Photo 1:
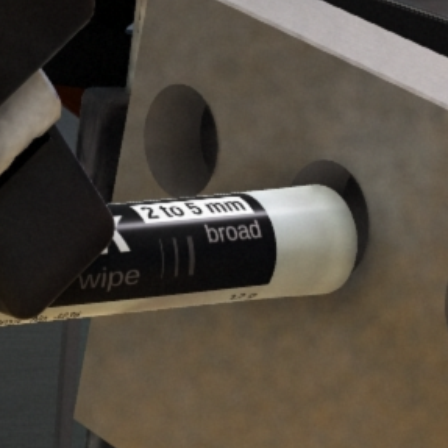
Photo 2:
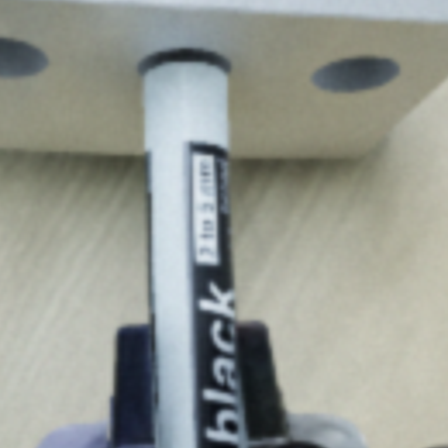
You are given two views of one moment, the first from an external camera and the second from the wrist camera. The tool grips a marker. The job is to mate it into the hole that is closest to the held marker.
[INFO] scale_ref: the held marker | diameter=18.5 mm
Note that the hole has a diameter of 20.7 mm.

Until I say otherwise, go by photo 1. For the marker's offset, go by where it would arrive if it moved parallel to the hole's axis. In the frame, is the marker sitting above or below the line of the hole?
Below

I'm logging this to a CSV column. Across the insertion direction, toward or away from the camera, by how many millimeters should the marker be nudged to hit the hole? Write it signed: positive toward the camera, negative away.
0.6

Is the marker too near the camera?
No

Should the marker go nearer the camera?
Yes
